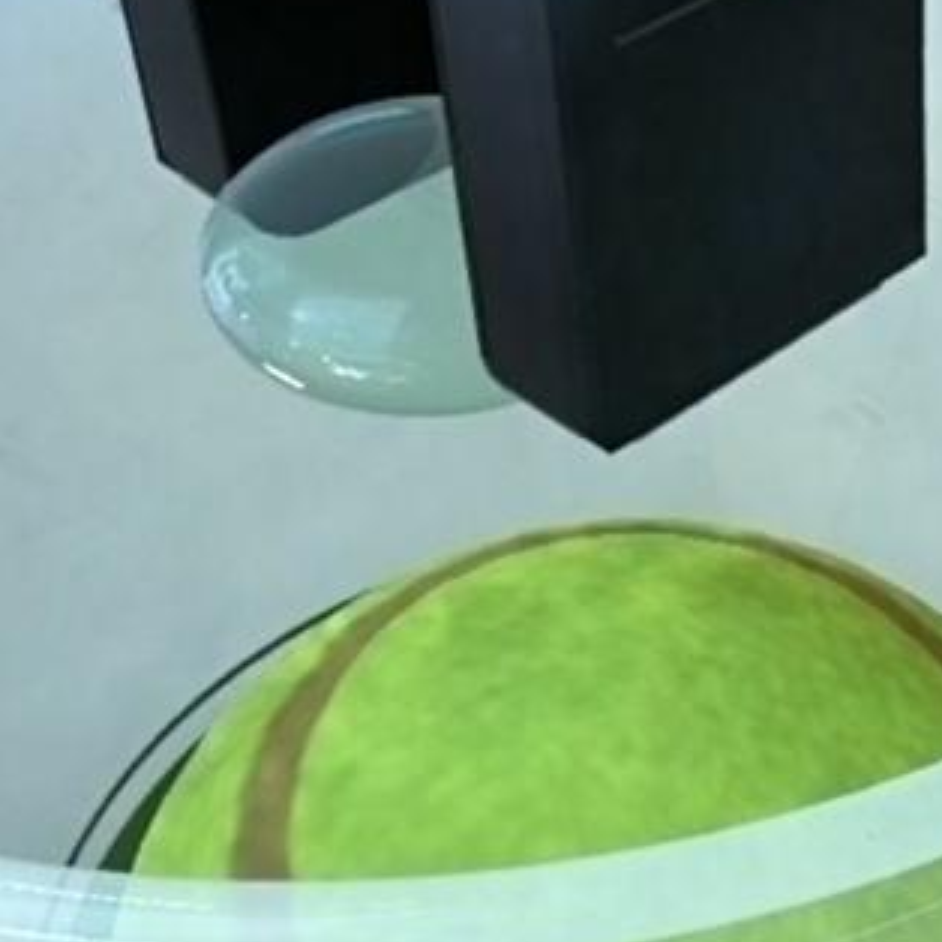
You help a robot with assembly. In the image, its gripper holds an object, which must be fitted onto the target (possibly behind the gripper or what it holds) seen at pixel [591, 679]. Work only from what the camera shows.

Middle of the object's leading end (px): [446, 303]
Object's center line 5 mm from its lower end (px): [431, 216]
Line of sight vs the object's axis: 52.6°
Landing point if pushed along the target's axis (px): [526, 707]

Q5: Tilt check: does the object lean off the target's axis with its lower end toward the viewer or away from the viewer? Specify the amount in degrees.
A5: Toward, 1.1°

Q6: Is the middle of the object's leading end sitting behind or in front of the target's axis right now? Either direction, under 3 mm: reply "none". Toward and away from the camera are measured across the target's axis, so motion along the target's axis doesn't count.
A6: none

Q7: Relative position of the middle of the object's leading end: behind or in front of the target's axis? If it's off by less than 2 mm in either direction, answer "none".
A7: none
